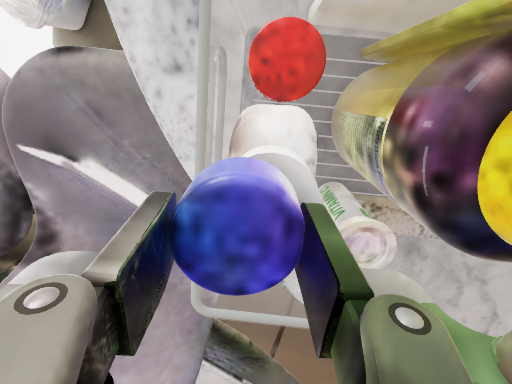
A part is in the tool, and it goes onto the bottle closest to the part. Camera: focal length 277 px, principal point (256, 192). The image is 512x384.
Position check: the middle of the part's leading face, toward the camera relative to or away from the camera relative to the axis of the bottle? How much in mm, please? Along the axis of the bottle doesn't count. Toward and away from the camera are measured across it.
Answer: 3 mm away
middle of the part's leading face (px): (240, 214)
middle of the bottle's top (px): (268, 204)
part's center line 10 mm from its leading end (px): (239, 230)
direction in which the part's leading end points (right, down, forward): [-0.01, -0.41, 0.91]
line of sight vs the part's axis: 29°
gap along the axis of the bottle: 5 mm
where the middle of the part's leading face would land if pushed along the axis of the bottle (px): (242, 208)
